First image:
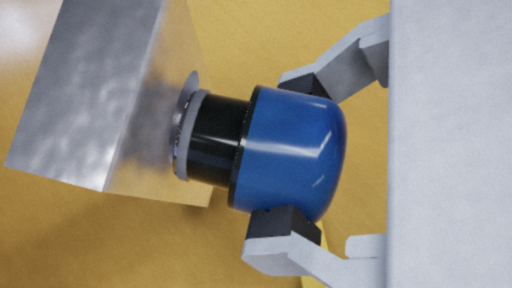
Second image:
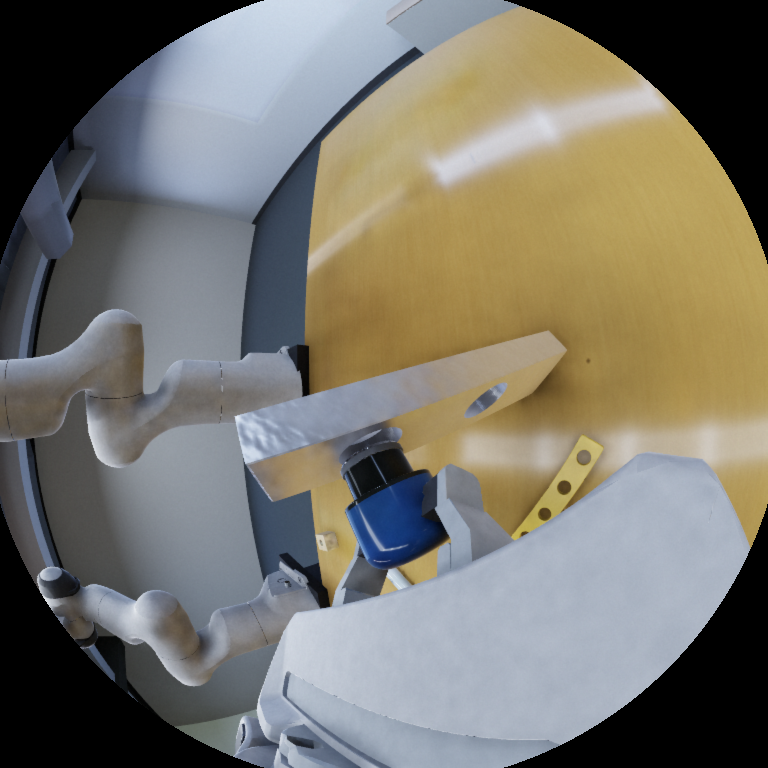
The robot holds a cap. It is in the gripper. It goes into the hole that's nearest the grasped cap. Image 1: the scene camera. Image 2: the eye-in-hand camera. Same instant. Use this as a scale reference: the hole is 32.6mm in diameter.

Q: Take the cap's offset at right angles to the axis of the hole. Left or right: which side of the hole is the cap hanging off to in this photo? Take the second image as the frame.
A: left
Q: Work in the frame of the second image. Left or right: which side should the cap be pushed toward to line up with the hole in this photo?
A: right
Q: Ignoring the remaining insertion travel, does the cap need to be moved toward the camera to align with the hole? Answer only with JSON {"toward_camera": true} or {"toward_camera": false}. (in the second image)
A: {"toward_camera": true}
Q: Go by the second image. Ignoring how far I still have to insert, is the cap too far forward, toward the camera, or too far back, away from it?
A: It's too far back.
